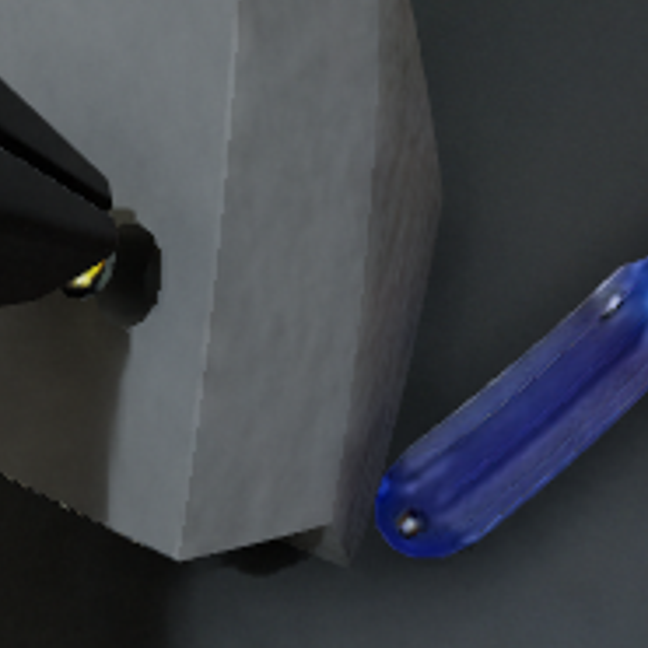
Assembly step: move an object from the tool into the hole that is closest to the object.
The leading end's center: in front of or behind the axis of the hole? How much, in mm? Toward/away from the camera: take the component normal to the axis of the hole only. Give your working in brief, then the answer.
Leading end at [93, 252], hole at [126, 275]
Gap along the axis ≈ 1.9 mm
Pushed straight in, it lands at [107, 254]
Its miss has a component of 21.2 px away from the viewer
Scale that way ≈ 6.11 px/mm
Offset = 21.2 / 6.11 = 3.5 mm
Answer: Behind, 3.5 mm

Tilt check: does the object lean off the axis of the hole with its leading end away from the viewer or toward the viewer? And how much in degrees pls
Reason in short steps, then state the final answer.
If it were straight, the object would be seen about 52° from end-on
It's seen about 53° from end-on
Its tail end leans 53 - 52 = 1° away from the viewer, so its leading end points toward the viewer
Answer: Toward, 1°

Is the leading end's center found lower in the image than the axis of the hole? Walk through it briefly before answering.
Leading end at [93, 252], hole at [126, 275]
Gap along the axis ≈ 1.9 mm
Pushed straight in, it lands at [107, 254]
Its miss has a component of 18.6 px toward the top of the picture
Scale that way ≈ 9.46 px/mm
Offset = 18.6 / 9.46 = 2.0 mm
Answer: No
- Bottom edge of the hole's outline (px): [120, 328]
